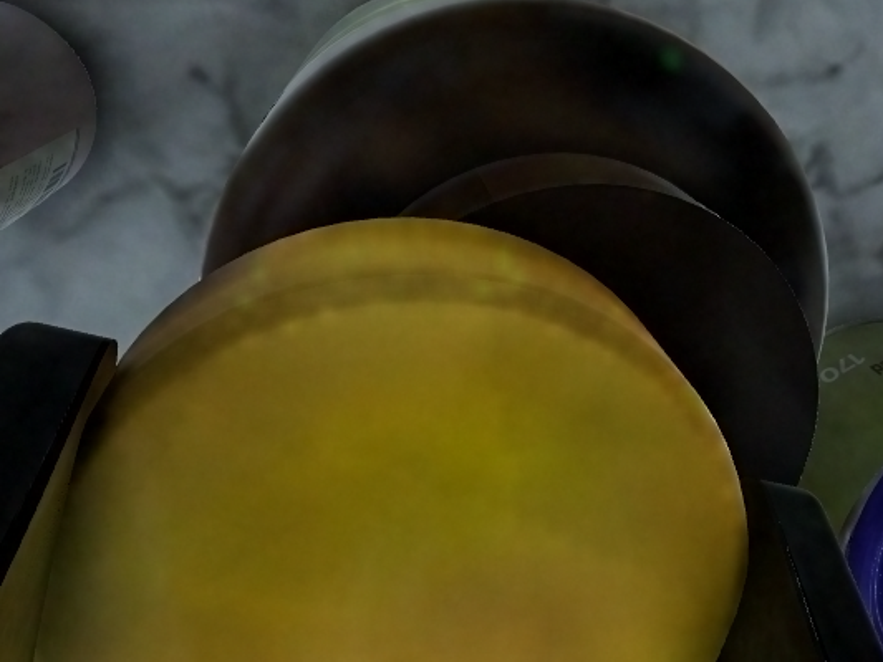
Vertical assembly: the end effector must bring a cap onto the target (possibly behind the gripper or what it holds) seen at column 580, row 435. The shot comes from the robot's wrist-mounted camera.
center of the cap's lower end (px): (402, 508)
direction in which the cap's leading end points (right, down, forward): [-0.18, -0.31, 0.93]
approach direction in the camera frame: [-0.17, -0.30, 0.94]
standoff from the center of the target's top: 3 mm
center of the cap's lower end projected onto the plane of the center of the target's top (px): (401, 492)

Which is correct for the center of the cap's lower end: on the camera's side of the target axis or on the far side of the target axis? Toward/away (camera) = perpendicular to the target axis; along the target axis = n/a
far side

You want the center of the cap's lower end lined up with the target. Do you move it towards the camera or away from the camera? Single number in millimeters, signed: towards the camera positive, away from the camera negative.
1

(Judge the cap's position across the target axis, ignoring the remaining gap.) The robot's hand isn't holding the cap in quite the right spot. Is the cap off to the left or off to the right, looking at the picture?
It's off to the left.

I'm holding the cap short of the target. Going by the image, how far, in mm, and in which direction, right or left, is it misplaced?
18 mm, left
